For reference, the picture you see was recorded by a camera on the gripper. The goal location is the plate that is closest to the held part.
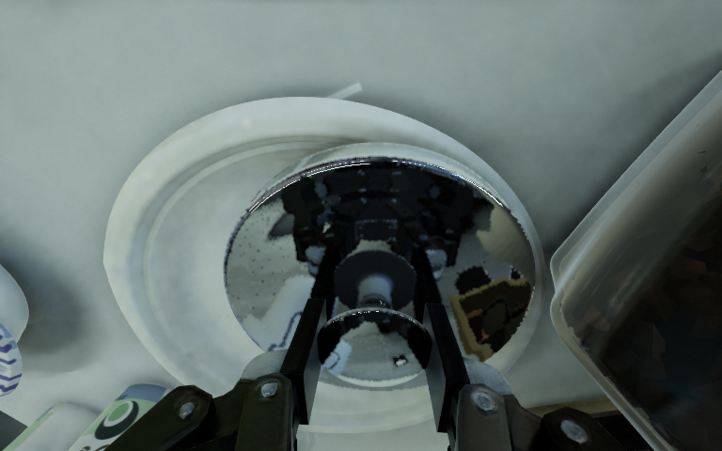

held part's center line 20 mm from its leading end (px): [374, 314]
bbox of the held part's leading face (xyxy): [236, 142, 520, 366]
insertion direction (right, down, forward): [0.05, -0.49, 0.87]
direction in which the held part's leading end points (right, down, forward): [0.05, -0.51, 0.86]
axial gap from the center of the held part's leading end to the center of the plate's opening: 3 mm
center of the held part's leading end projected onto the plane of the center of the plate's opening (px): [374, 277]
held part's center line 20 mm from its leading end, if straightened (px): [374, 313]

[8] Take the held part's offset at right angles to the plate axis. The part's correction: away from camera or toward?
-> Away from the camera.

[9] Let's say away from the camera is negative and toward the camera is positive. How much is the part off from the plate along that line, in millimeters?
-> +37 mm

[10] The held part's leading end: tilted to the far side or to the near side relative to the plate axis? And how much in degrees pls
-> 1° to the near side

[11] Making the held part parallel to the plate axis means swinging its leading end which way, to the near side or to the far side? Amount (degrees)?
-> 1° to the far side
